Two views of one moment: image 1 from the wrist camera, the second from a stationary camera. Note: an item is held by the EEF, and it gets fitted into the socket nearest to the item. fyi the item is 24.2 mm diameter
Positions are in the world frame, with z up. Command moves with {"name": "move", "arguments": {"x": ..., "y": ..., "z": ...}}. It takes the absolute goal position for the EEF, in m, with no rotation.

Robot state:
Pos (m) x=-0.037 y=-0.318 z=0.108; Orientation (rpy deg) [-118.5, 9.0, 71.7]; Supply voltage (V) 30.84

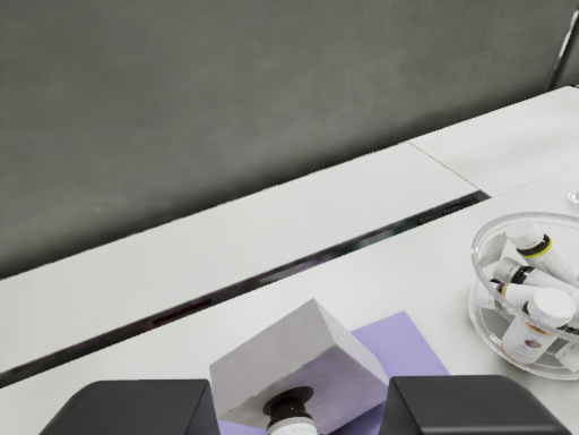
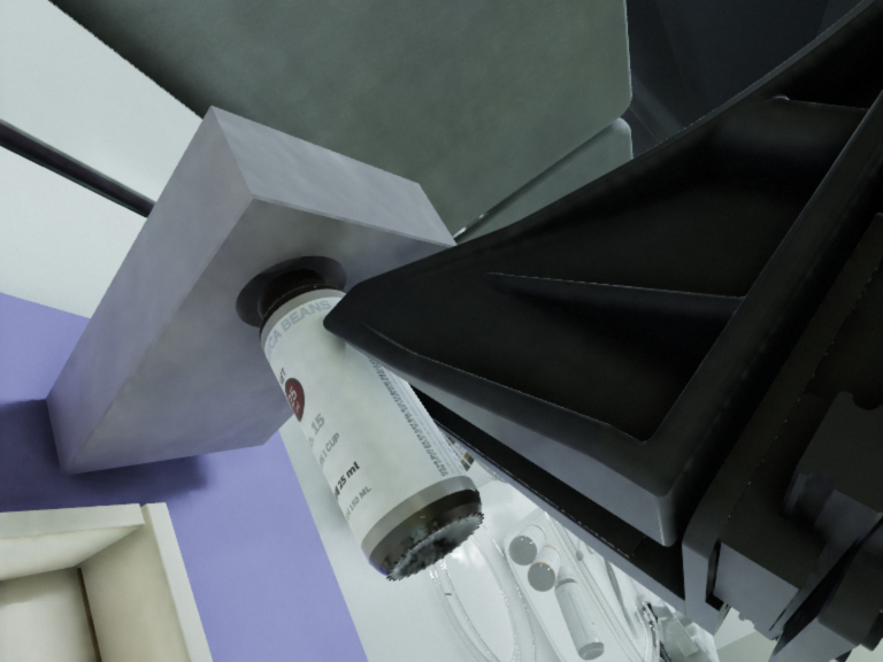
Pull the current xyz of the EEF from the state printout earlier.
x=-0.037 y=-0.318 z=0.108
